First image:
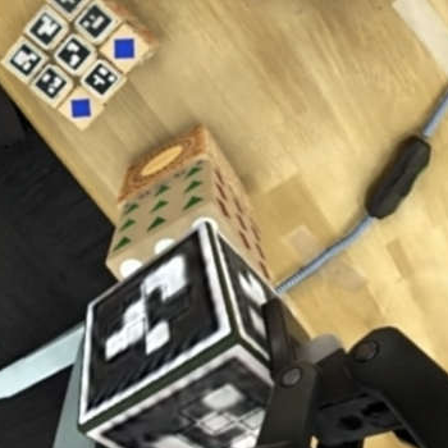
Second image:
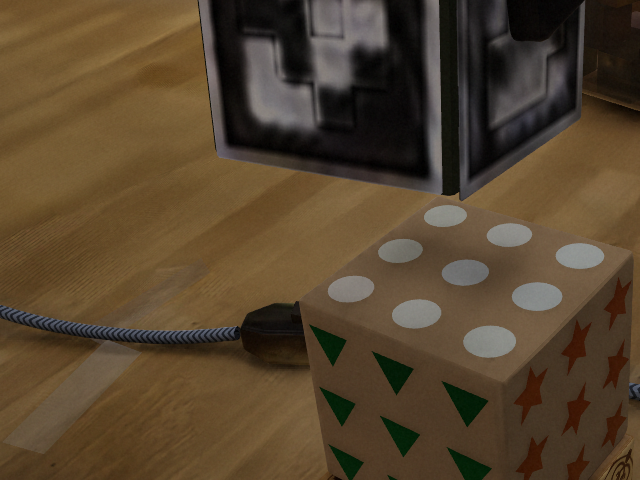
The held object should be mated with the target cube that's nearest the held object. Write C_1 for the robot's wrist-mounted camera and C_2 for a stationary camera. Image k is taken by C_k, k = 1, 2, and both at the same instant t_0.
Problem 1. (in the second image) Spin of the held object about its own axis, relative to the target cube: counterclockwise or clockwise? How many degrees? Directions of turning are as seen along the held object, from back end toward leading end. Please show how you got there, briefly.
Across its leading end, its midline runs from (296, 123) to (525, 158)
Matched to the target cube, that would run from (304, 120) to (518, 163)
So it's rolled about 6° counterclockwise
Answer: Counterclockwise, 6 degrees
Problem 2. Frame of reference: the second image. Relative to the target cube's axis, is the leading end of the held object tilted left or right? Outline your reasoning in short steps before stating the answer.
Leading end at (402, 140)
20 mm back along its center line: (398, 43)
If it were straight, that would be at (393, 47)
The difference has a component of 4.9 px right
At about 5.09 px/mm, that's 4.9 / 5.09 = 1.0 mm
Its back end leans asin(1.0 / 20) = 3° that way, so its leading end points left
Answer: Left
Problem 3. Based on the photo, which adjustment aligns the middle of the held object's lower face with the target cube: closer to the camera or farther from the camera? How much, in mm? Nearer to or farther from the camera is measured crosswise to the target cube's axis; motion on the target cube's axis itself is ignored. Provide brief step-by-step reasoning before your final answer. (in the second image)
The second image: leading end at (402, 140), target cube at (465, 270)
The first image: leading end at (191, 308), target cube at (192, 281)
Let g be the gap along the axis, d the offset away from the second image's camera, and s the offset to the right in the second image
s ≈ -11.4 mm
In the second image it looks 27.6 mm out along the axis: 0.84 g + 0.54 d + 0.02 s = 27.6
In the first image it looks -0.5 mm across the axis (right is positive): 0.94 d - 0.34 s = -0.5
Solving: g = 36.1 mm, d = -4.7 mm
Answer: Farther, 4.7 mm
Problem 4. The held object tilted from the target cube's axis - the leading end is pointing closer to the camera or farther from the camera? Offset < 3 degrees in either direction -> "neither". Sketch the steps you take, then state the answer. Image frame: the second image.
Leading end at (402, 140)
20 mm back along its center line: (398, 43)
If it were straight, that would be at (393, 47)
The difference has a component of 4.2 px farther from the camera
At about 1.77 px/mm, that's 4.2 / 1.77 = 2.4 mm
Its back end leans asin(2.4 / 20) = 7° that way, so its leading end points closer to the camera
Answer: Closer
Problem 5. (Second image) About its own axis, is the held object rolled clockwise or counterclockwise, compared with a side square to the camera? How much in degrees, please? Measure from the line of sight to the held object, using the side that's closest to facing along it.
Clockwise, 32 degrees
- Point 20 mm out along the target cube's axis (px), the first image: (192, 308)
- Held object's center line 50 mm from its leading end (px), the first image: (208, 419)
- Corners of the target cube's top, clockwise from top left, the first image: (105, 266), (213, 203), (275, 295), (174, 347)
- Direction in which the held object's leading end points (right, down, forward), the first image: [-0.13, -0.54, 0.83]
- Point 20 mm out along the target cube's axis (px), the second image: (460, 193)
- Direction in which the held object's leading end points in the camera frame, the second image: [0.07, 0.91, 0.41]
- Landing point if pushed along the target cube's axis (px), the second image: (416, 285)
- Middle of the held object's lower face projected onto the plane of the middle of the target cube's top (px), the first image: (190, 257)
